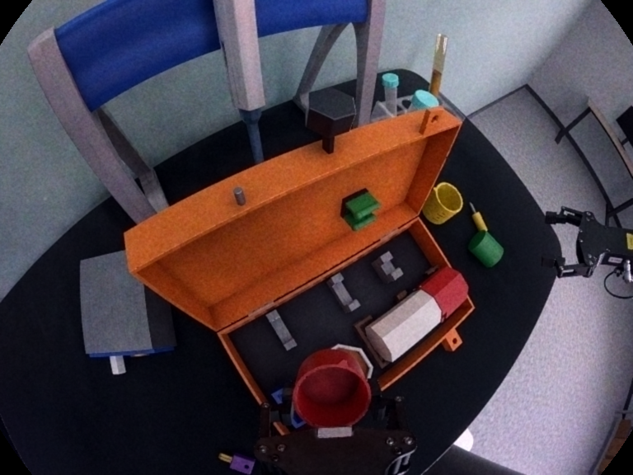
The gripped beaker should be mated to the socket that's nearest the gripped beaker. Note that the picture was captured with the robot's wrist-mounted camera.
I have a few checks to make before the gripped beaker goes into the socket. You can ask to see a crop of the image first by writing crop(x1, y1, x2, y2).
crop(230, 310, 390, 470)
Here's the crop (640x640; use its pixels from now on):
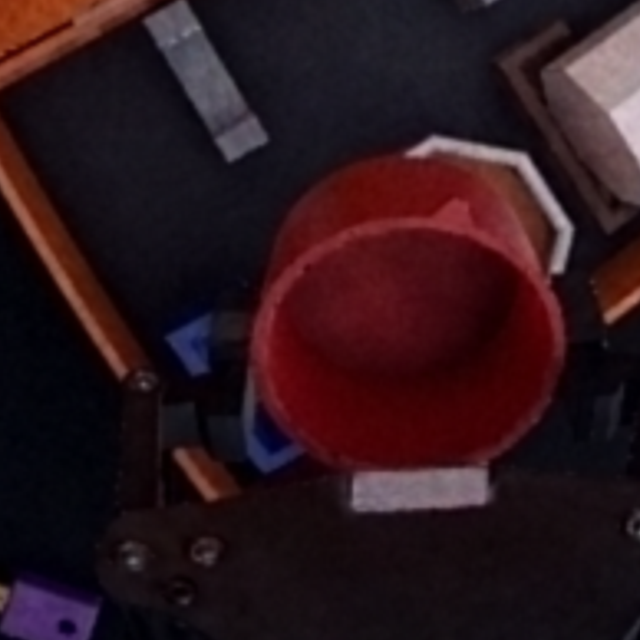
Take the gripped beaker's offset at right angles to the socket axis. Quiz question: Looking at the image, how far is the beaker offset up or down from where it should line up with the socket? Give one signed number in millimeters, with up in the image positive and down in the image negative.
+8.6 mm
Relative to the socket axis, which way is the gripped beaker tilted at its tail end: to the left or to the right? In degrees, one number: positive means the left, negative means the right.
+9.0
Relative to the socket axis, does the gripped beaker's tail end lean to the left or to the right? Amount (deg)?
Left, 9.0 degrees
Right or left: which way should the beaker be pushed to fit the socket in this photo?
It should be pushed to the right.
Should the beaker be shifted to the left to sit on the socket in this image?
No
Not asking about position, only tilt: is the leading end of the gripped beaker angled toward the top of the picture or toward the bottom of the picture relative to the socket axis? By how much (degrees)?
Up, 10.2 degrees
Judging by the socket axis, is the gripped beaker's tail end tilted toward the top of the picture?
No
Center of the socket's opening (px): (454, 257)
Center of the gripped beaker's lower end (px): (401, 274)
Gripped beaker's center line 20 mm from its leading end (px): (404, 310)
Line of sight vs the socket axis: 17.5 degrees
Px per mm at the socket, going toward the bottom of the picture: 3.4
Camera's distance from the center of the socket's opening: 29.8 cm
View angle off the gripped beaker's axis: 21.9 degrees
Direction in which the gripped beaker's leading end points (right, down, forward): [0.02, 0.17, 0.98]
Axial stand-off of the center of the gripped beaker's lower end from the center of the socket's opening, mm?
Can't tell exactly from this far: probably 46 to 77 mm. A closer look would help.
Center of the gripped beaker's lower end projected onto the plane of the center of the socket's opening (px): (357, 232)
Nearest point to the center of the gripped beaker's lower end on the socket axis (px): (520, 302)
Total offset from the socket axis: 28.3 mm
